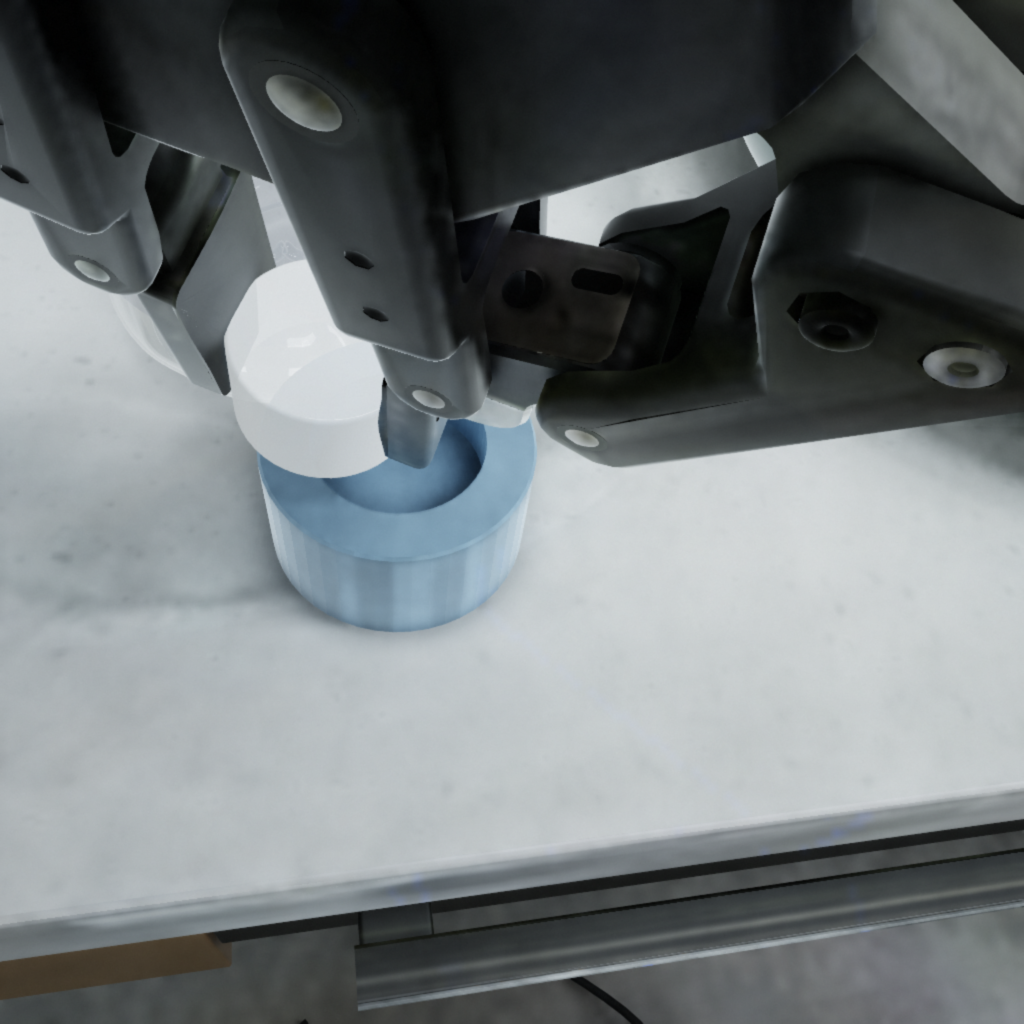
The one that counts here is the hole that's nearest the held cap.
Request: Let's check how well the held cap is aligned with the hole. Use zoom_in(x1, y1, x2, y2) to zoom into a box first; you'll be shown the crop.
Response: zoom_in(80, 200, 620, 740)
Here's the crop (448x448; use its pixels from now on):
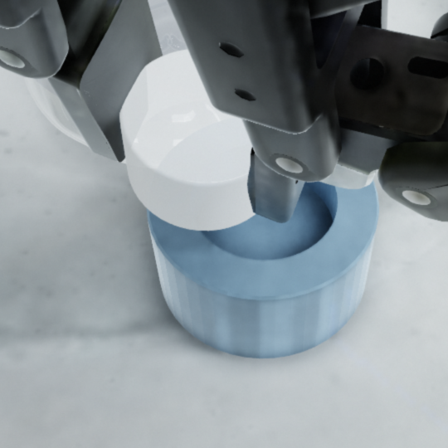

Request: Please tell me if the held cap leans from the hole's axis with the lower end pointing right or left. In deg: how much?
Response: Left, 4 deg

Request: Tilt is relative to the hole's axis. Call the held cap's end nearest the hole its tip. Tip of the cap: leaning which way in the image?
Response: Left

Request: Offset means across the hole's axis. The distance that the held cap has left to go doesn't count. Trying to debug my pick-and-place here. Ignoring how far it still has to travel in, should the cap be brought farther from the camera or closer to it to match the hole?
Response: Closer

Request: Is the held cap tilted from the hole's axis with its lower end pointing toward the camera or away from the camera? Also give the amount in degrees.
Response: Away, 9 deg

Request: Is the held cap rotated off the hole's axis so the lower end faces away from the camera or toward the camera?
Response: Away

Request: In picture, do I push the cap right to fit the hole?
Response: Yes

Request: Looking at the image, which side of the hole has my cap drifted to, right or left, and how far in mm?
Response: Left, 11.8 mm
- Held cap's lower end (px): (204, 163)
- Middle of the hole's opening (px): (264, 198)
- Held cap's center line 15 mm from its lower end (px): (204, 121)
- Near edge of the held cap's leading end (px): (205, 230)
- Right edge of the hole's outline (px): (337, 196)
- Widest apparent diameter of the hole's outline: 147 px
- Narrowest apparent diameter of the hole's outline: 116 px

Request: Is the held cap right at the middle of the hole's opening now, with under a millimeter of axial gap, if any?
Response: No
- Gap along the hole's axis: 9.4 mm
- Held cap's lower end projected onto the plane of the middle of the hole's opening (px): (207, 192)
